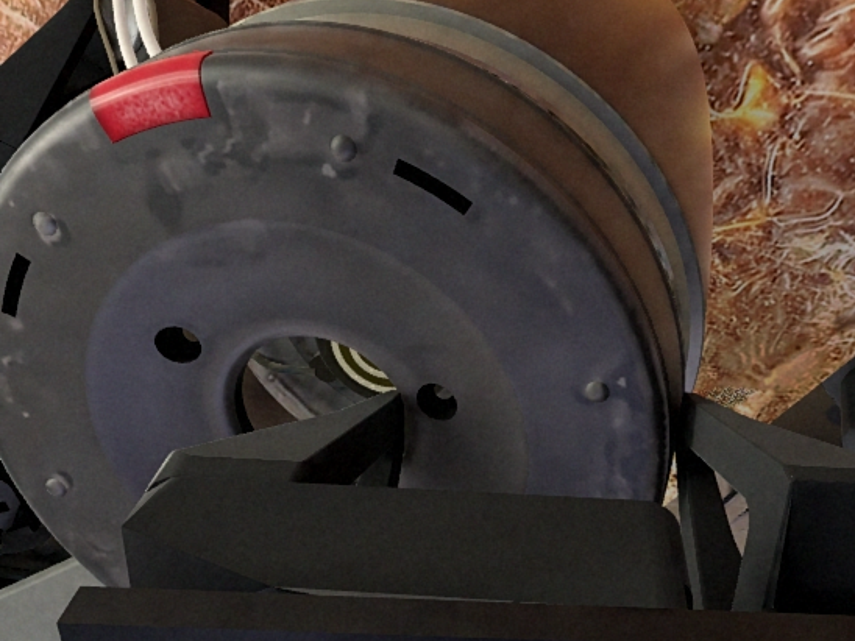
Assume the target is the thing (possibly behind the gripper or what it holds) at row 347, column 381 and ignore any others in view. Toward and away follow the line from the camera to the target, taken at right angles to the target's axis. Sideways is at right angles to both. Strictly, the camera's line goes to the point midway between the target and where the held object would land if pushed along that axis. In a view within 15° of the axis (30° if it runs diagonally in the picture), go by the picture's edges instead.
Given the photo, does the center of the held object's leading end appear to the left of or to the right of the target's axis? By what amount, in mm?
left, 1.8 mm
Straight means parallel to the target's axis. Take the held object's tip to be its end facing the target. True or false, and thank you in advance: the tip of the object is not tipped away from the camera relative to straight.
False
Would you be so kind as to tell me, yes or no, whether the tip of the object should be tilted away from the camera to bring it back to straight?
No
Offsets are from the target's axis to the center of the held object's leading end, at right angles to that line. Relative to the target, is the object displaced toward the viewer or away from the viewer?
Away from the viewer
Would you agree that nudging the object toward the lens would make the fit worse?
No
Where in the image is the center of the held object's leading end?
[354, 372]
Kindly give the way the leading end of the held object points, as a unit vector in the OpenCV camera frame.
[0.12, -0.49, 0.86]
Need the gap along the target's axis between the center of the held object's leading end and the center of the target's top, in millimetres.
9.6 mm
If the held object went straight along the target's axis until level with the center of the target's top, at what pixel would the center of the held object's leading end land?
[369, 351]
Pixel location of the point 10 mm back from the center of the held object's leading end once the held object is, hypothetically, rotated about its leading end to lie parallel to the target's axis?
[337, 396]
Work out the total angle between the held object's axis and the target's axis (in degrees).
6°
